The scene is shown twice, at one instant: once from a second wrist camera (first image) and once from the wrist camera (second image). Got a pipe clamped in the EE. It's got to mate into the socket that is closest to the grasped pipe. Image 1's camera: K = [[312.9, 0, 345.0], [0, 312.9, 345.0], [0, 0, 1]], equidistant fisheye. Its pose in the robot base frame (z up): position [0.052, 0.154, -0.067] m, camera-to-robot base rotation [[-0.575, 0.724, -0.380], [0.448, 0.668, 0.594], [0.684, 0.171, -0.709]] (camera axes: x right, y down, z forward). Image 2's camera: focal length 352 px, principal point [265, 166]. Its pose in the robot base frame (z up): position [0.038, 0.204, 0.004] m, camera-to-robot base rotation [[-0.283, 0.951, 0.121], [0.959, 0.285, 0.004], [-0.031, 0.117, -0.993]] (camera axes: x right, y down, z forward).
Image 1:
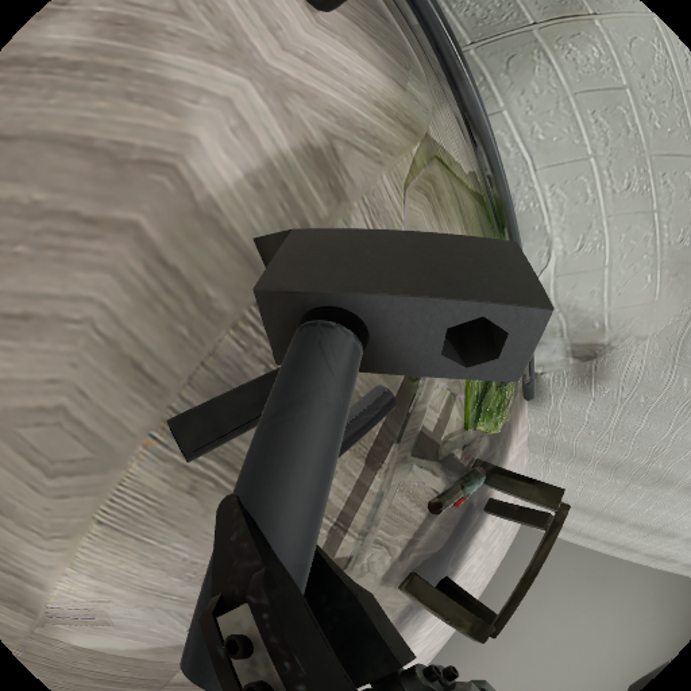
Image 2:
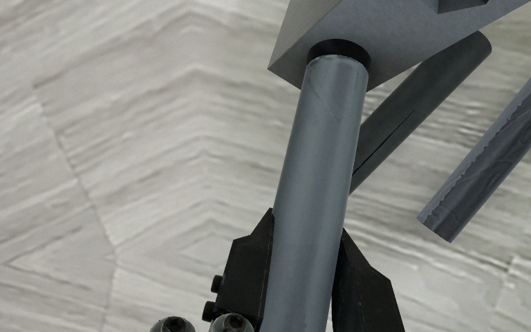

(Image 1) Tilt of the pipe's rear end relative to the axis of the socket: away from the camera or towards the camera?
away
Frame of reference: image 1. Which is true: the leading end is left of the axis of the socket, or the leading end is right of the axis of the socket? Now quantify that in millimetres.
0.8 mm left
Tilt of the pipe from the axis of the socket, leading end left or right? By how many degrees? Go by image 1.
2 degrees right
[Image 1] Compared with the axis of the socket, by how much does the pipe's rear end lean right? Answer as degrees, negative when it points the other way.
-2
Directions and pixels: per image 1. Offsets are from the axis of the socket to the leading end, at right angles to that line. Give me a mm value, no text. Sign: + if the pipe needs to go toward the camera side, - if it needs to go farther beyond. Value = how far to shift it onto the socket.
1.4
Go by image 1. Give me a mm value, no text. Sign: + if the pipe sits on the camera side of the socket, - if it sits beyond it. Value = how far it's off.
-1.4
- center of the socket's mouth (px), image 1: [333, 334]
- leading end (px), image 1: [328, 344]
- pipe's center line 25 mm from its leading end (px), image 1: [311, 398]
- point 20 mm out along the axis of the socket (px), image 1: [323, 372]
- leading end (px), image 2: [336, 74]
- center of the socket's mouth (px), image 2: [338, 63]
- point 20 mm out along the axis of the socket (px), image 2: [330, 99]
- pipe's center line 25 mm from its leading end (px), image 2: [326, 122]
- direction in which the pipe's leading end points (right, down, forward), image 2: [0.23, -0.92, 0.32]
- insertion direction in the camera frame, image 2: [0.26, -0.88, 0.40]
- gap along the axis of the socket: 4.8 mm
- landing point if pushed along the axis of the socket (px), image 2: [338, 66]
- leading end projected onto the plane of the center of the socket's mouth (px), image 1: [330, 336]
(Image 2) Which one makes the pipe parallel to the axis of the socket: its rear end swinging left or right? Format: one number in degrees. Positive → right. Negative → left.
-1
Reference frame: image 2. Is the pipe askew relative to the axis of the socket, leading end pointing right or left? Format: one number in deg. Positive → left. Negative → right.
+1
